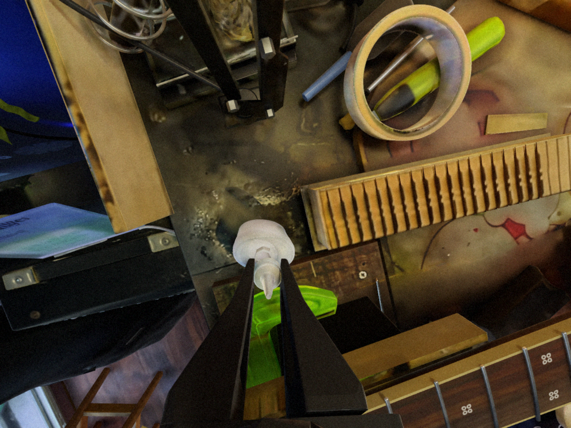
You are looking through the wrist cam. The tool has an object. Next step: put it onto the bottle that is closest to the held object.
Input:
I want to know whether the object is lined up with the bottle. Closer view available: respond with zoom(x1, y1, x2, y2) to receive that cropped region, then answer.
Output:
zoom(210, 220, 310, 320)
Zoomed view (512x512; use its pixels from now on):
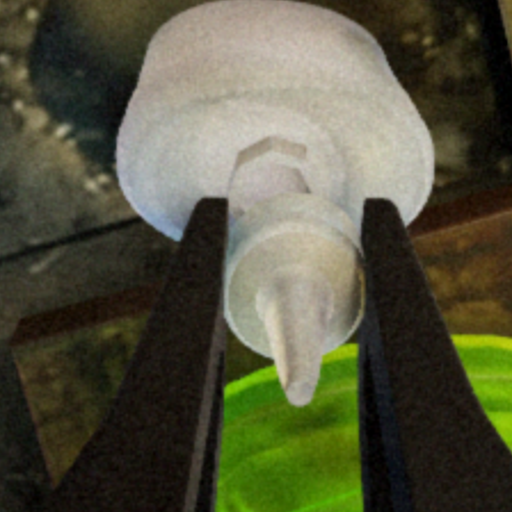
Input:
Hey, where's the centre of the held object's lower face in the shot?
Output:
[293, 260]
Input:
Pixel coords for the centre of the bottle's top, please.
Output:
[275, 197]
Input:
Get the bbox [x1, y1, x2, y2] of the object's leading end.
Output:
[223, 192, 363, 327]
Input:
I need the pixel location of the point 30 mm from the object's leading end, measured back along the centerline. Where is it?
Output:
[298, 368]
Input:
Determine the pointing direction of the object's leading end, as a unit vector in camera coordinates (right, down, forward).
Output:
[-0.09, -0.12, 0.99]
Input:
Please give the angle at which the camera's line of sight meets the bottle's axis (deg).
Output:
17°
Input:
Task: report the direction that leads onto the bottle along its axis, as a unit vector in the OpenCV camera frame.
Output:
[-0.10, -0.13, 0.99]
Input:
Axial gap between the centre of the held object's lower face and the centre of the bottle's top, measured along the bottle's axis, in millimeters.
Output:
15.1 mm
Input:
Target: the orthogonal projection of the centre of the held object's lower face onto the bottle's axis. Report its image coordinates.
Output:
[277, 237]
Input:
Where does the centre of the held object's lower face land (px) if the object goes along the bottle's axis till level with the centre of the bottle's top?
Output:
[290, 219]
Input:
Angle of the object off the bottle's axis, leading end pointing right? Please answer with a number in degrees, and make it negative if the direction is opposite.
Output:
1
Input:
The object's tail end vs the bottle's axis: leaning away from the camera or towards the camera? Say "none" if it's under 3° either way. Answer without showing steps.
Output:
none
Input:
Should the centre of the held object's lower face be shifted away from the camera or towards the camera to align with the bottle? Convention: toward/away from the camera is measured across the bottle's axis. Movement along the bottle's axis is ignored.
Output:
Towards
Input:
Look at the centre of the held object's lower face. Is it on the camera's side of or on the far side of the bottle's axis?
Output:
Far side
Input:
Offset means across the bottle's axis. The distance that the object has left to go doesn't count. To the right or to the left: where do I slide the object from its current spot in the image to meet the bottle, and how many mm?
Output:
To the left, 1.7 mm
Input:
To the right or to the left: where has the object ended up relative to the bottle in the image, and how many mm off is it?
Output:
To the right, 1.7 mm
